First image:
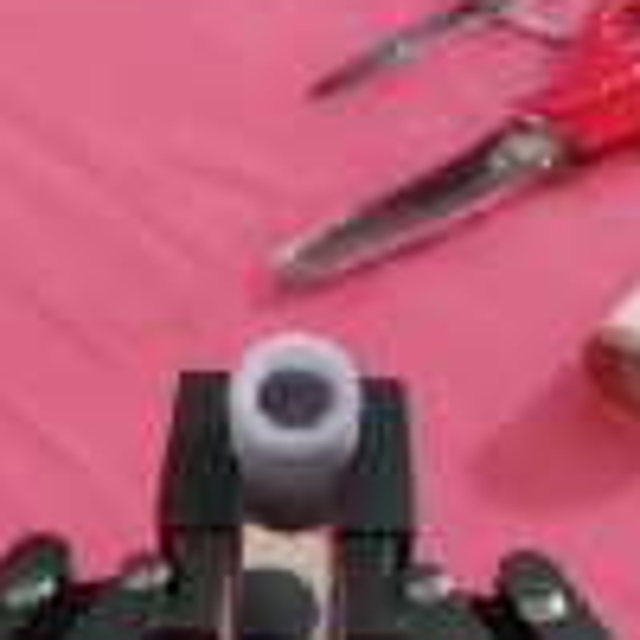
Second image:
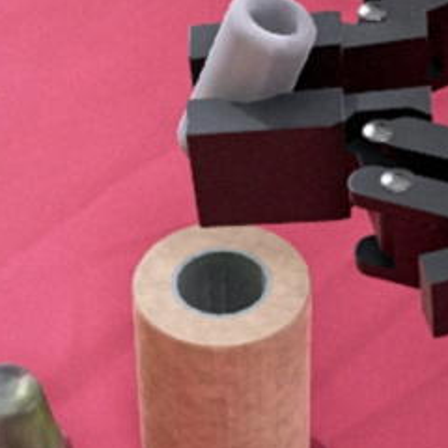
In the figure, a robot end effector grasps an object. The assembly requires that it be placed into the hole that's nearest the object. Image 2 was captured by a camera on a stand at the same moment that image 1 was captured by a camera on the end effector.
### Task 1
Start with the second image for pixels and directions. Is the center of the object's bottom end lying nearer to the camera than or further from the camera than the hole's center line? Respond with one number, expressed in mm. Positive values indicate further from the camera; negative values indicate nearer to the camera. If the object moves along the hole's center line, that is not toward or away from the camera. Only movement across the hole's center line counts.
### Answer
2.5
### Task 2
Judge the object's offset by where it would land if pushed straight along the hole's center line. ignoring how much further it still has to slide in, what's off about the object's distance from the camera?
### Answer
it's too far
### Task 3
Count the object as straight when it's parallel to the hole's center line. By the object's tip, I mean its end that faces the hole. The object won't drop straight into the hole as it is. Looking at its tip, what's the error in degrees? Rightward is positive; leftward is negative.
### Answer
-19°
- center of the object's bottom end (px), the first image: x=290, y=482
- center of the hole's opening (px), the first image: x=264, y=612
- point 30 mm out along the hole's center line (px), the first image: x=267, y=449
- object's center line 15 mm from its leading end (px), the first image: x=292, y=431
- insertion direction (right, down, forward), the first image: [-0.05, 0.71, 0.70]
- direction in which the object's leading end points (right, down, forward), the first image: [-0.05, 0.44, 0.90]
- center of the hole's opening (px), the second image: x=221, y=282
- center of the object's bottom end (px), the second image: x=217, y=148
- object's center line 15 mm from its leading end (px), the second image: x=251, y=70
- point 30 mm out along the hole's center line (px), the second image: x=217, y=130
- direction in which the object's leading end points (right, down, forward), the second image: [-0.26, 0.63, 0.73]
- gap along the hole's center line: 24.4 mm
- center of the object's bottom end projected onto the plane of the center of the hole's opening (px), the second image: x=220, y=270
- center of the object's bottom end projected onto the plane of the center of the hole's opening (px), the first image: x=285, y=611
